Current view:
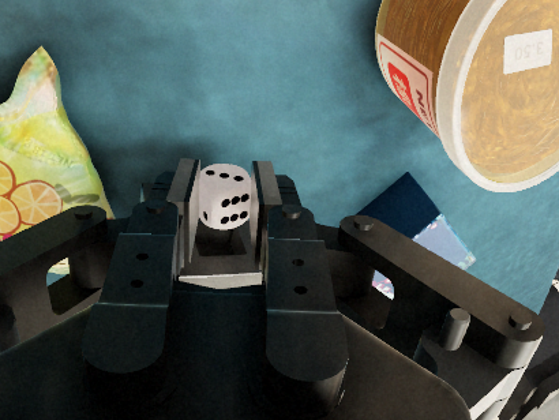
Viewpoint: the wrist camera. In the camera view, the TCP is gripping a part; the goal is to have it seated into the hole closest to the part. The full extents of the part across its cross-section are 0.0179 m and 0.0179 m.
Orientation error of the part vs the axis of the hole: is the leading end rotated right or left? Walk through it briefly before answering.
Leading end at (222, 215)
10 mm back along its center line: (223, 193)
If it were straight, that would be at (227, 194)
The difference has a component of 3.8 px left
At about 2.76 px/mm, that's 3.8 / 2.76 = 1.4 mm
Its tail end leans asin(1.4 / 10) = 8° that way, so its leading end points right
=> Right

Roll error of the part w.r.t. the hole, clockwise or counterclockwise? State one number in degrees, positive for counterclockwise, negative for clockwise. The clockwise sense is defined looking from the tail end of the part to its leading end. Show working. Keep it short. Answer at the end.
Across its leading end, its midline runs from (201, 221) to (243, 209)
Matched to the hole, that would run from (199, 218) to (245, 212)
So it's rolled about 13° counterclockwise
=> 13

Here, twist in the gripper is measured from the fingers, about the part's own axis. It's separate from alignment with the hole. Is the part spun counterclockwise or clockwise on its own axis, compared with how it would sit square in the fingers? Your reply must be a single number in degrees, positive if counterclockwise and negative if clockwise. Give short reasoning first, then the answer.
Across its leading end, its midline runs from (201, 221) to (243, 209)
Square in the fingers, that would run from (199, 214) to (246, 216)
So it's rolled about 28° counterclockwise
=> 28

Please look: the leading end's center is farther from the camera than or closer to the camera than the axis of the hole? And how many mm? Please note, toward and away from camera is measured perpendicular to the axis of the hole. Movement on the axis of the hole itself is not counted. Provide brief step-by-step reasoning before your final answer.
Leading end at (222, 215), hole at (218, 239)
Gap along the axis ≈ 9.8 mm
Pushed straight in, it lands at (218, 235)
Its miss has a component of 3.8 px farther from the camera
Scale that way ≈ 1.65 px/mm
Offset = 3.8 / 1.65 = 2.3 mm
=> Farther, 2.3 mm
